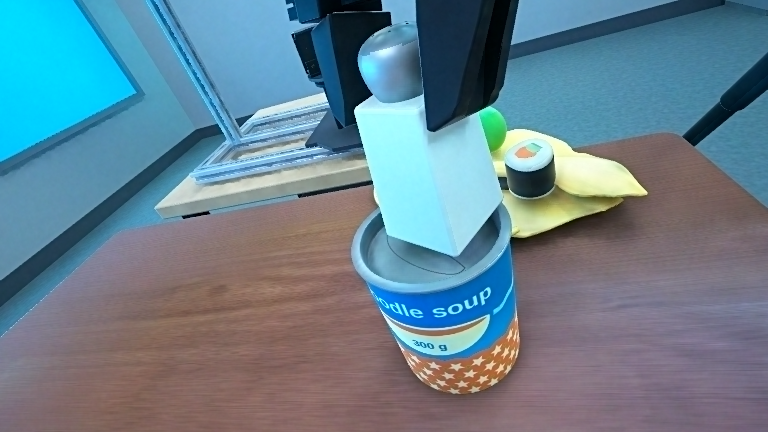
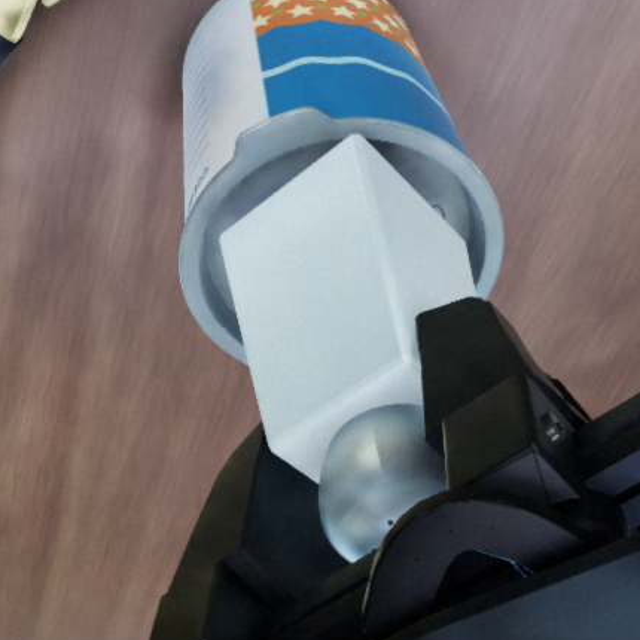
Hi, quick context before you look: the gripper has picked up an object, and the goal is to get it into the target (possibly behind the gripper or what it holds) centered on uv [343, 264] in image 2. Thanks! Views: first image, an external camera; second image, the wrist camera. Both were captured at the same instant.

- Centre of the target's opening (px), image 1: [426, 229]
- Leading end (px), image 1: [444, 218]
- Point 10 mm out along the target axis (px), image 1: [421, 210]
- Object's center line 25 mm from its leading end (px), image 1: [430, 166]
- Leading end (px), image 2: [343, 237]
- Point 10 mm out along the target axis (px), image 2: [350, 295]
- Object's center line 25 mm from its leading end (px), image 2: [362, 322]
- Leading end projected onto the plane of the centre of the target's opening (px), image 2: [342, 231]
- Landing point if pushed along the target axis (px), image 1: [445, 222]

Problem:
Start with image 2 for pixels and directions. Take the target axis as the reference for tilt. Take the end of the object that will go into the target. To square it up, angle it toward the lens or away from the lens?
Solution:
Away from the lens

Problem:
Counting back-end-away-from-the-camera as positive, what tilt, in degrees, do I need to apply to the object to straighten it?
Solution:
-2 degrees

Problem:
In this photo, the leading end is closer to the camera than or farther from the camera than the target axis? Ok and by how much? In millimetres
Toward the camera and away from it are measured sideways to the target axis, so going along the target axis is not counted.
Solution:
8.4 mm closer

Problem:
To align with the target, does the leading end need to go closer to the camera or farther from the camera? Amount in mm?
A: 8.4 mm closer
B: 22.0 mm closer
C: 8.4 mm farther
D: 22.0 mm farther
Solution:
C

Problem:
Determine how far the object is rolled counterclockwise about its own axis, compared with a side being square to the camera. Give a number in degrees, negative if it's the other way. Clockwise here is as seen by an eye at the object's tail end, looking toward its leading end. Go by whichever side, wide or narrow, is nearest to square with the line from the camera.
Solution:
29
